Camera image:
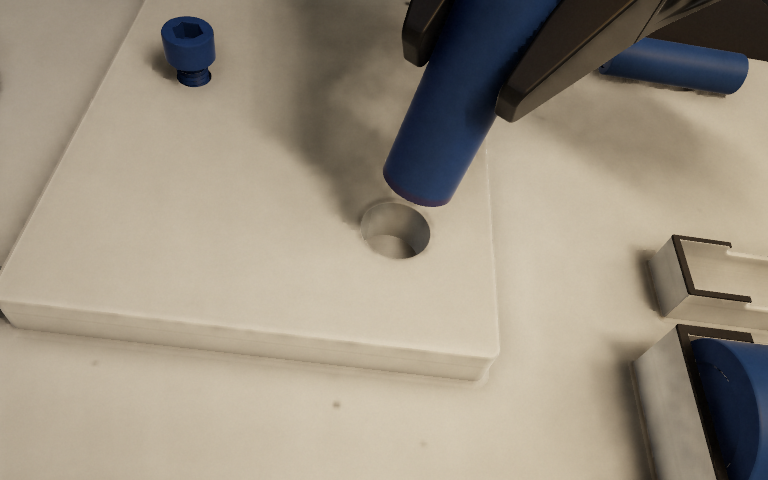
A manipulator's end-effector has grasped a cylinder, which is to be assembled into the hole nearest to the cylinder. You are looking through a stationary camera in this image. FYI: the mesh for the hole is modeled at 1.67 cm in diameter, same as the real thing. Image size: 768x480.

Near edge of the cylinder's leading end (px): [412, 204]
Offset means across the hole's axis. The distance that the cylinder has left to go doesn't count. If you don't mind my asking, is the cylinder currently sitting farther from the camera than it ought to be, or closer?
closer
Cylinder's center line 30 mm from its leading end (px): [478, 57]
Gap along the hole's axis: 19 mm
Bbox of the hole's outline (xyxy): [360, 202, 430, 258]
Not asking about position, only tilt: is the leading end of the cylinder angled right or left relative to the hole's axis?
Left
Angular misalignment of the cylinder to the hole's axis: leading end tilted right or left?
Left
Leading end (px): [417, 182]
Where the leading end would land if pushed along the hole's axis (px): [401, 236]
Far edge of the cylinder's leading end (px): [421, 162]
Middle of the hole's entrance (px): [395, 229]
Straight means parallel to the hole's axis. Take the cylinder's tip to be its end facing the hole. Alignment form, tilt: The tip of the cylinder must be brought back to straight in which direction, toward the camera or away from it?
The tip must be brought back 13° away from the camera.
